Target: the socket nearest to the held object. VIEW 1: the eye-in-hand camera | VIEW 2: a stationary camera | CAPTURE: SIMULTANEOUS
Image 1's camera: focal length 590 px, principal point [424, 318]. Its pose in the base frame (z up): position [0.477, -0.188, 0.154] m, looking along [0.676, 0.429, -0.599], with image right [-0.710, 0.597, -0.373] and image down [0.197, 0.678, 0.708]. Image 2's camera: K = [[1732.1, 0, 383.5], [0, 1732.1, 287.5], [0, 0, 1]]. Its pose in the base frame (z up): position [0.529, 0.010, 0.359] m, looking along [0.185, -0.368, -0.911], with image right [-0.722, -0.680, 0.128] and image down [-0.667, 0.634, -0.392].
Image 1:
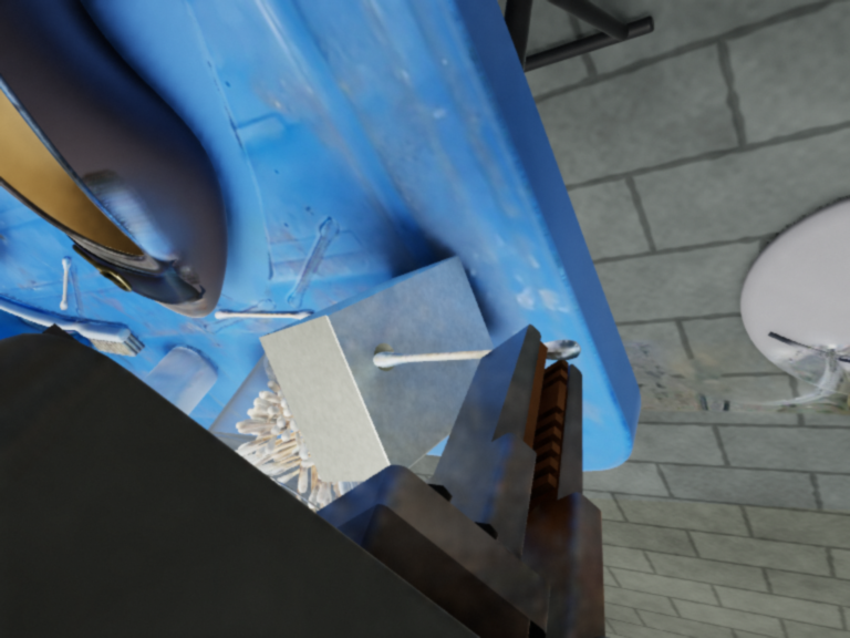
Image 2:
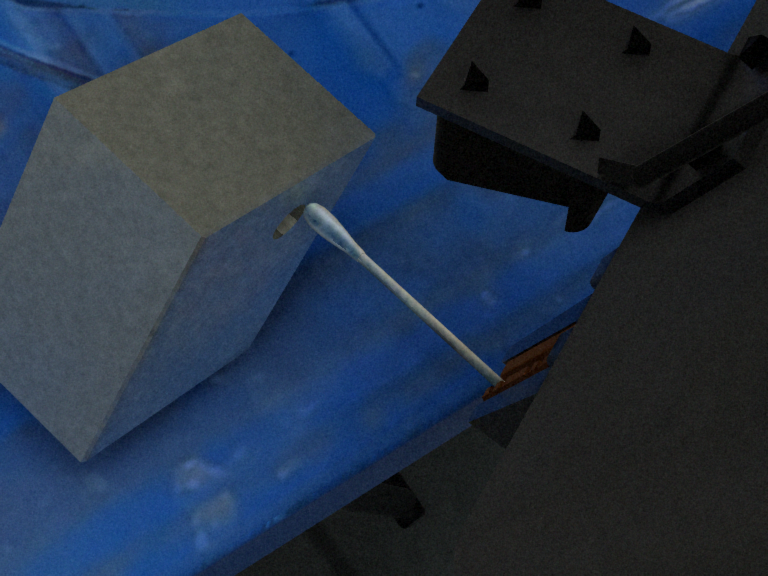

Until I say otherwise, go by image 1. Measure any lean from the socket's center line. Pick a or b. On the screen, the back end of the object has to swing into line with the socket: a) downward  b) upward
b
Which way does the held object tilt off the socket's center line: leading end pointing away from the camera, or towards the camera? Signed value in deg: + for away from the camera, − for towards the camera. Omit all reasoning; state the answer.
4
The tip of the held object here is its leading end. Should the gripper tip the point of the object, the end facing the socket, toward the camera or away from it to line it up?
Toward the camera
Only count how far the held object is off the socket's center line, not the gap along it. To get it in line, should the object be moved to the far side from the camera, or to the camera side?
To the far side from the camera, 5.1 mm.
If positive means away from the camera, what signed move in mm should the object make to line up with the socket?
+5.1 mm
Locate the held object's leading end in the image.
[375, 359]
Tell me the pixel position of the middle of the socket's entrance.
[385, 357]
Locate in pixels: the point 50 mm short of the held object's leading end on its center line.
[504, 353]
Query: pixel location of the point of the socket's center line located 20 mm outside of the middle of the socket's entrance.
[431, 346]
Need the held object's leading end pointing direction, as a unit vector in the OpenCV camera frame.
[-0.69, 0.08, 0.72]
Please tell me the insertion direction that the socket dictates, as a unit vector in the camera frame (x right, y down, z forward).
[-0.71, 0.20, 0.68]
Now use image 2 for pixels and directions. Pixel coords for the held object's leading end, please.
[306, 207]
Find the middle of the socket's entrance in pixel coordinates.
[288, 222]
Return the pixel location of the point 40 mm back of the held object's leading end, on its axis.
[456, 343]
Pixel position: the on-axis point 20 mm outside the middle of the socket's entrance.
[363, 291]
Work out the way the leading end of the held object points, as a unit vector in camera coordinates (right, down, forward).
[-0.70, -0.64, 0.31]
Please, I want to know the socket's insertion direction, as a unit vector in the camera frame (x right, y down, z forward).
[-0.72, -0.67, 0.19]
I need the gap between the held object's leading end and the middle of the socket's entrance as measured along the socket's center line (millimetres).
1.3 mm
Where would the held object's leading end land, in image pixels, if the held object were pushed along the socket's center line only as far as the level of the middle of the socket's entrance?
[302, 202]
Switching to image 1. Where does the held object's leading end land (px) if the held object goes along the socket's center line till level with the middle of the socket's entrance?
[373, 360]
